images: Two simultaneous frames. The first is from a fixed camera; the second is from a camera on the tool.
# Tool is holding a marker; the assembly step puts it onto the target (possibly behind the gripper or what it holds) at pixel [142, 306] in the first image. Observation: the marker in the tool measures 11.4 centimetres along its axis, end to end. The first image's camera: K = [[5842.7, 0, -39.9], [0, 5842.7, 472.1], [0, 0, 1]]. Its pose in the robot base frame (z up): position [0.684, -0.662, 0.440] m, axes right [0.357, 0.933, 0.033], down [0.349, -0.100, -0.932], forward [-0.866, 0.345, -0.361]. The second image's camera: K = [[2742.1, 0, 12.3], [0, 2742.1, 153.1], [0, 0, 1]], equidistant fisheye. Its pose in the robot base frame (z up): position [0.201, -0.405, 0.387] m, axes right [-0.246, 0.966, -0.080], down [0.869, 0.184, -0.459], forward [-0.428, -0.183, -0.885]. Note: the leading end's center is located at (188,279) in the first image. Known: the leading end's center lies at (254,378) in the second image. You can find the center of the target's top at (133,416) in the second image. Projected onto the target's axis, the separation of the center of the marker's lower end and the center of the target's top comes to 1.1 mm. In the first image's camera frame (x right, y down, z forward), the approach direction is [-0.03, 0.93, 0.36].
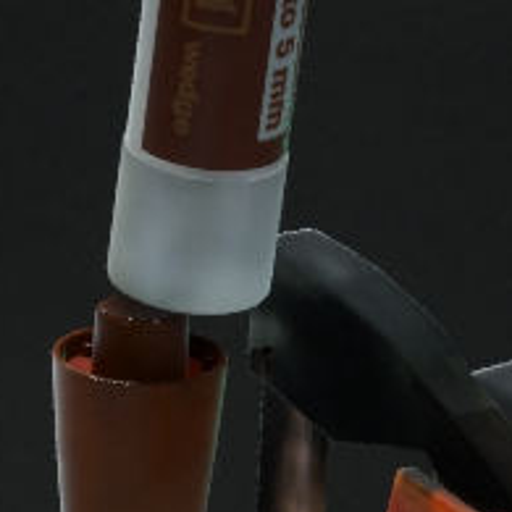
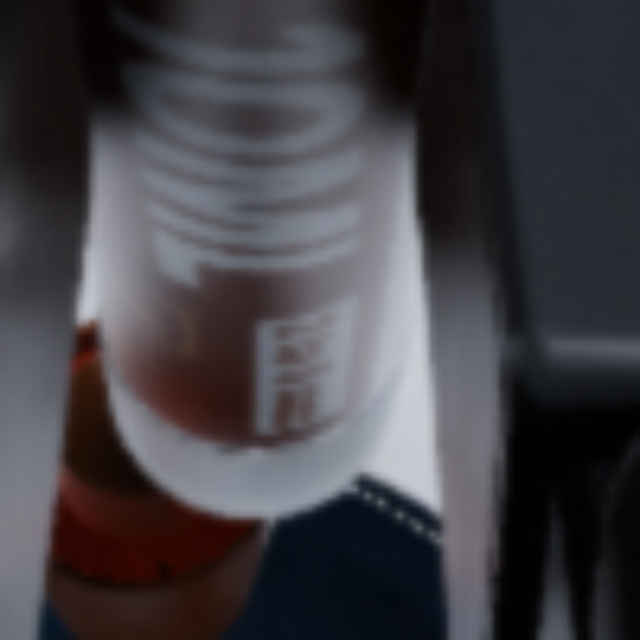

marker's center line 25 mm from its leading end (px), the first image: (216,68)
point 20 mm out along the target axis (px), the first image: (151,128)
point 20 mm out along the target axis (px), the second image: (118,280)
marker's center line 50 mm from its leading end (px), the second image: (255,72)
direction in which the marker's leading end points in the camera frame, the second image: [0.08, 0.35, 0.93]
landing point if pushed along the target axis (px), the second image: (254,385)
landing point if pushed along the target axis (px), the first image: (187,289)
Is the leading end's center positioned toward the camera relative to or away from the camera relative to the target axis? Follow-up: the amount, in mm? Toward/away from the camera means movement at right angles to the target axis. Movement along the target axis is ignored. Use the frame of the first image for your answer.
away, 6.1 mm
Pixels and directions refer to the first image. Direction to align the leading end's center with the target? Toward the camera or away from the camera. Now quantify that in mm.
toward, 6.1 mm
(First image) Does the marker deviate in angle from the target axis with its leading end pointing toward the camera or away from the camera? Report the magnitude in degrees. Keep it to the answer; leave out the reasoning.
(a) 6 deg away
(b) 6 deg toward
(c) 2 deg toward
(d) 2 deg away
a
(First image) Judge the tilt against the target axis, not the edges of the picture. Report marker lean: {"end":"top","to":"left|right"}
{"end":"top","to":"right"}
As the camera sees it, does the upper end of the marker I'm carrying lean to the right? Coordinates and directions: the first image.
Yes
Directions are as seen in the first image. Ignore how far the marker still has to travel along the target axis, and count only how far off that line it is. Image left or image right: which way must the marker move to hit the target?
Image left
